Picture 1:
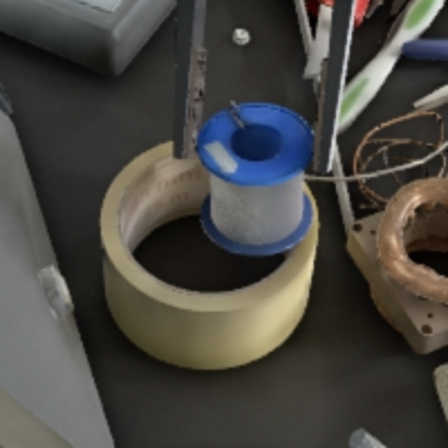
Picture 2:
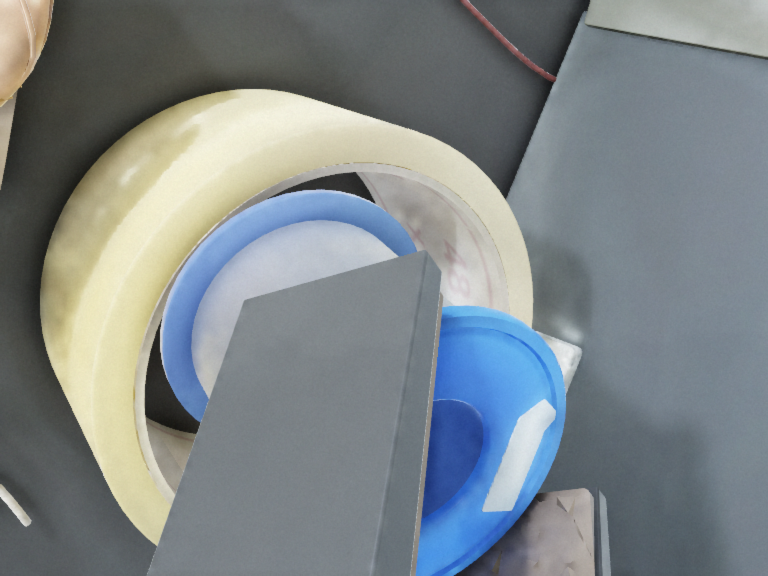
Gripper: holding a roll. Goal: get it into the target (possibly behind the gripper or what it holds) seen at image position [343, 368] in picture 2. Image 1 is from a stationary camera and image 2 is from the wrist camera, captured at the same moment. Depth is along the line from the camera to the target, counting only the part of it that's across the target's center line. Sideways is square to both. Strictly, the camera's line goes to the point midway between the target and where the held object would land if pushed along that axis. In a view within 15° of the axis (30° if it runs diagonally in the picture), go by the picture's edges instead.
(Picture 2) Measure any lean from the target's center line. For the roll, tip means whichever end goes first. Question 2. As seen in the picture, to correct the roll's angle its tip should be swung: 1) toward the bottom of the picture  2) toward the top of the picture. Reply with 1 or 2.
1

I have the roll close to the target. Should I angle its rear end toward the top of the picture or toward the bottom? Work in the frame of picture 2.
Top

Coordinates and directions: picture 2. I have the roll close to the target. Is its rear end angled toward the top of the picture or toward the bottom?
Bottom

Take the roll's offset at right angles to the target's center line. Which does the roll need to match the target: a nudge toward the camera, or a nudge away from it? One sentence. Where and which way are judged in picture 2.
It needs a nudge away from the camera.

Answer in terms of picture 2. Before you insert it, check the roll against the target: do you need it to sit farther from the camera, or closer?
Farther

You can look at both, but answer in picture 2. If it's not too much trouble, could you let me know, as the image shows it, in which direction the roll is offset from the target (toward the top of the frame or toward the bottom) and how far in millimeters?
Toward the top of the frame, 2 mm
